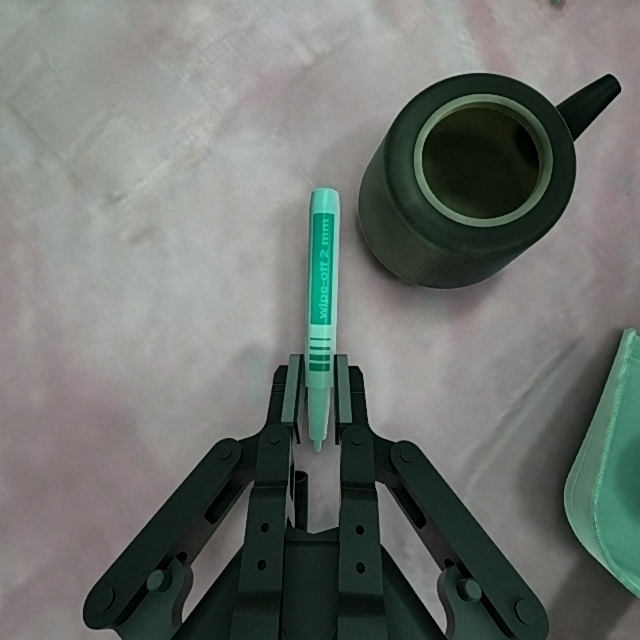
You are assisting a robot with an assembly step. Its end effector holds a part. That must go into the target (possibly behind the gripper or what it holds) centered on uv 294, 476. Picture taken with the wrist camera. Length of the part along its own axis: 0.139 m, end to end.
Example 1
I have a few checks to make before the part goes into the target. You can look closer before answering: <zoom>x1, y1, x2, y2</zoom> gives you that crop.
<zoom>260, 370, 410, 520</zoom>
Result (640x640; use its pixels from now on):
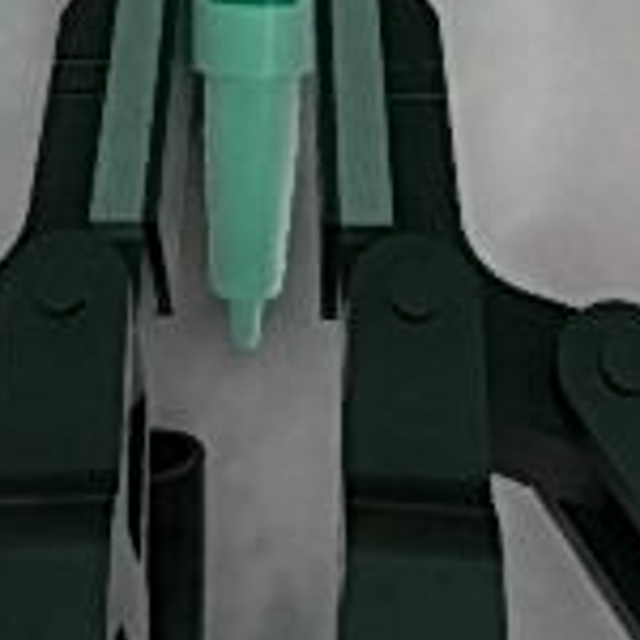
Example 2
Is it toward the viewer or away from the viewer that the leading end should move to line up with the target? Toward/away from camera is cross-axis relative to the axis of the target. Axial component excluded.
Away
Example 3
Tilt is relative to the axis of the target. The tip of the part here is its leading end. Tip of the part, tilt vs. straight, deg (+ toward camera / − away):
-6°
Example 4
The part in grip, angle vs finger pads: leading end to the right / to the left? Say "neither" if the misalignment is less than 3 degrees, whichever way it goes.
neither
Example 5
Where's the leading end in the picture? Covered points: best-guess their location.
[244, 347]
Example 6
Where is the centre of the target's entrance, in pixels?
[146, 453]
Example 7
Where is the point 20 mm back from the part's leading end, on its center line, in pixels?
[249, 194]
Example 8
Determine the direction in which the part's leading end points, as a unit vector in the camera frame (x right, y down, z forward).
[-0.03, 1.00, 0.05]
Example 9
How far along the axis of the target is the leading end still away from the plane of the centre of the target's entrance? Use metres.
0.0167 m
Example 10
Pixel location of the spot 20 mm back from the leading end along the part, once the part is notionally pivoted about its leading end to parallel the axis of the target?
[241, 189]
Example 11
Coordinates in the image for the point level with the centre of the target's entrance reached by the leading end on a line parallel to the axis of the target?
[247, 481]
